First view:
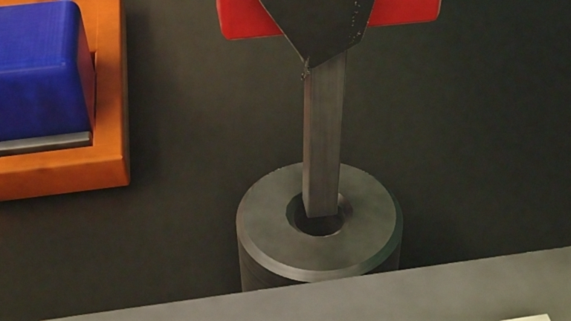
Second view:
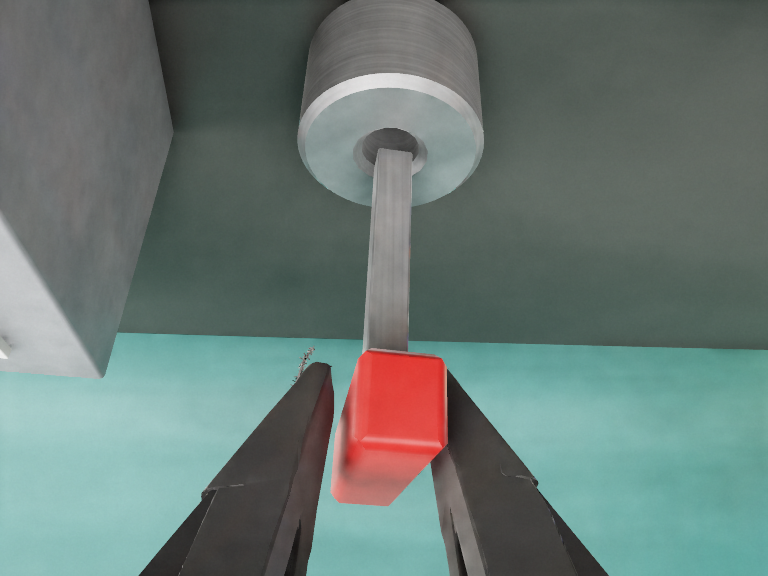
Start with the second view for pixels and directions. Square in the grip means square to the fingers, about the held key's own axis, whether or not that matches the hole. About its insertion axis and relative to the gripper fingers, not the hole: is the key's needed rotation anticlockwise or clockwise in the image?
anticlockwise
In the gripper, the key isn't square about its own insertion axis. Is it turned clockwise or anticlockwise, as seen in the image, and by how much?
clockwise, 9°
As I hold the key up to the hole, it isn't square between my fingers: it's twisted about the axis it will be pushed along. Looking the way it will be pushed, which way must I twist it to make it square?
Counterclockwise
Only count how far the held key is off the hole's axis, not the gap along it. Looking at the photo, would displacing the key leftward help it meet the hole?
Yes
